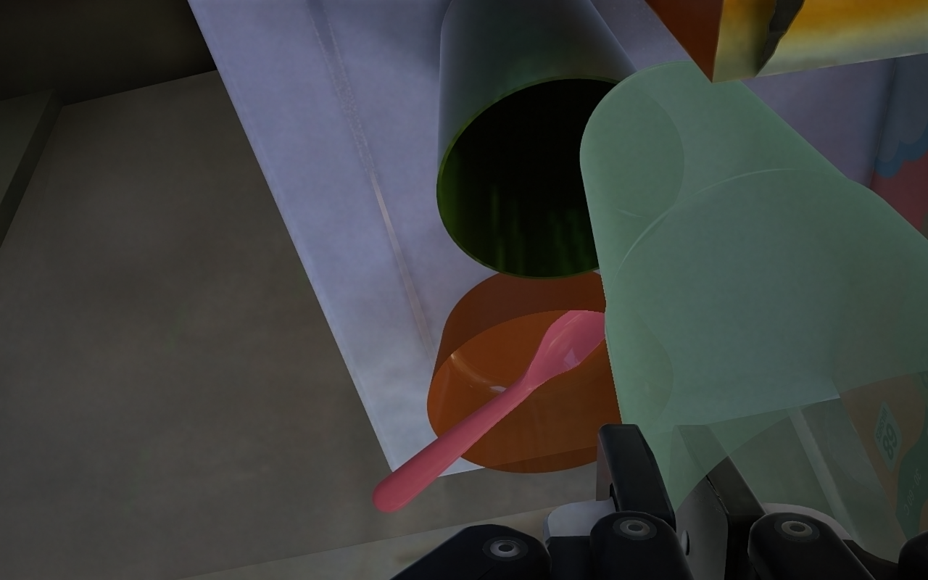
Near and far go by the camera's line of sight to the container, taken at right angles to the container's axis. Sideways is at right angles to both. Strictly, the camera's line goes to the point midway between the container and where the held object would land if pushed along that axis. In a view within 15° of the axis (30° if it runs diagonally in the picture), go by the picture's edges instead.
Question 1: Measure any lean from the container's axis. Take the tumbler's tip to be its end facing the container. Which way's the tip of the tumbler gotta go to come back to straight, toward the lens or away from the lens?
Toward

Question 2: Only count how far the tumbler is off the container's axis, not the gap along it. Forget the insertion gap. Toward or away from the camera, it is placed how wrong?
Too much toward the camera

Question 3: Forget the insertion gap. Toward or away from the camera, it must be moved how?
Away from the camera

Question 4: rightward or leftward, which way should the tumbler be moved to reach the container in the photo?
leftward
